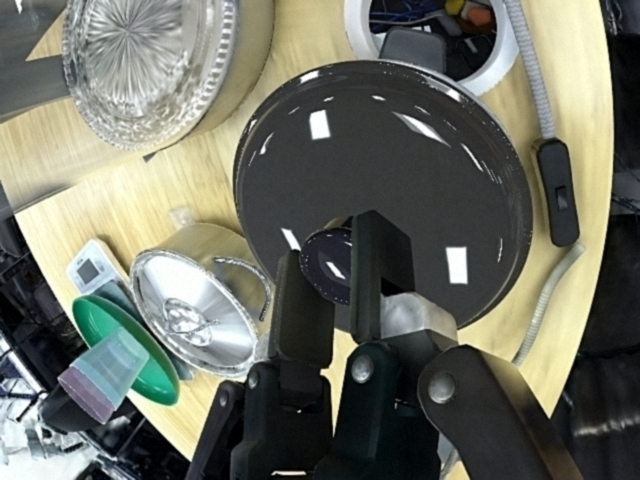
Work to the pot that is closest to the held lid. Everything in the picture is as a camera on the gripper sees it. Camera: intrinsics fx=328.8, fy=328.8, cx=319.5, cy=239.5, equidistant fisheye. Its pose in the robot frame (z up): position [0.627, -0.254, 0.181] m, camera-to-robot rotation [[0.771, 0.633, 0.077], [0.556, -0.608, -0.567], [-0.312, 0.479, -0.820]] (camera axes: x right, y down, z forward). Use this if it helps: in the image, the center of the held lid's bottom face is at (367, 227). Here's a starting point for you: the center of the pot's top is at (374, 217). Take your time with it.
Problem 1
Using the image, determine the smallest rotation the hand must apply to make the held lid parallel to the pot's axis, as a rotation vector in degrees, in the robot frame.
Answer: [-7, 2, 0]

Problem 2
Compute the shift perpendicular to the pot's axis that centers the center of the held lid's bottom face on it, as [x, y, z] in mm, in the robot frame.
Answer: [0.9, 0.5, 0.0]

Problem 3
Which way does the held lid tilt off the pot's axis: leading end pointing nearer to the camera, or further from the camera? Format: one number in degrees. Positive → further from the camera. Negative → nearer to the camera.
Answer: -6

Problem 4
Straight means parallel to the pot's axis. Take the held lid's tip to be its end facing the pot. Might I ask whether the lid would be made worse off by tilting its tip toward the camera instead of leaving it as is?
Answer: Yes

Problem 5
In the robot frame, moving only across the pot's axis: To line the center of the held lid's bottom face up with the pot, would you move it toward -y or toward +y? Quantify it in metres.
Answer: 0.0005 m +y

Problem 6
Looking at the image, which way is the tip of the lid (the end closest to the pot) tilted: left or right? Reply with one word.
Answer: right

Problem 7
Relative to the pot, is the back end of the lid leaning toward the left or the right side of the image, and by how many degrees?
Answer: Toward the left side, 4 degrees

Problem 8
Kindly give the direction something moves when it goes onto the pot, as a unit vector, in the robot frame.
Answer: [0.00, 0.00, -1.00]

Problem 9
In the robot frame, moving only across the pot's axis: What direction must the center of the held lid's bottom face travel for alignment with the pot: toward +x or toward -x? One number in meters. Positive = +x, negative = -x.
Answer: 0.0009
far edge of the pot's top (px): (331, 317)
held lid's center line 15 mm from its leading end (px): (354, 249)
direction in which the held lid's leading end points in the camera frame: [0.40, -0.53, 0.74]
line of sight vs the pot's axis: 27 deg
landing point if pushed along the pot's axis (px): (371, 216)
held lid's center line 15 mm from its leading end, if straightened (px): (359, 247)
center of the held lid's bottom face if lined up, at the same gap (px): (369, 228)
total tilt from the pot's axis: 8 deg
